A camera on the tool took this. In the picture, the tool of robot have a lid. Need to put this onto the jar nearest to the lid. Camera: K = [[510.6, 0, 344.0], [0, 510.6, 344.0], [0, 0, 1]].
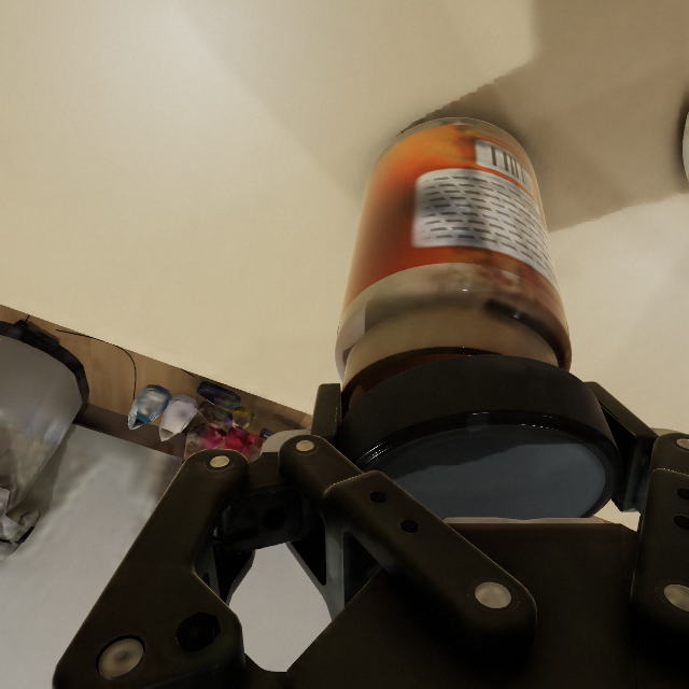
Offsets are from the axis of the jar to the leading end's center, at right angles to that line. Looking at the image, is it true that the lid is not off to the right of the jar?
No

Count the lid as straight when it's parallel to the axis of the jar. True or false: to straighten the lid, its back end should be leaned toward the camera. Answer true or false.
false

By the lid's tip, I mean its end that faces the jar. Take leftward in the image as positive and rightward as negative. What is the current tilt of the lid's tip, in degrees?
8°

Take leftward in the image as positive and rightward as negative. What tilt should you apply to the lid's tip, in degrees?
-8°

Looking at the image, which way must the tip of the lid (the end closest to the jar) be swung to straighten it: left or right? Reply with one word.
right
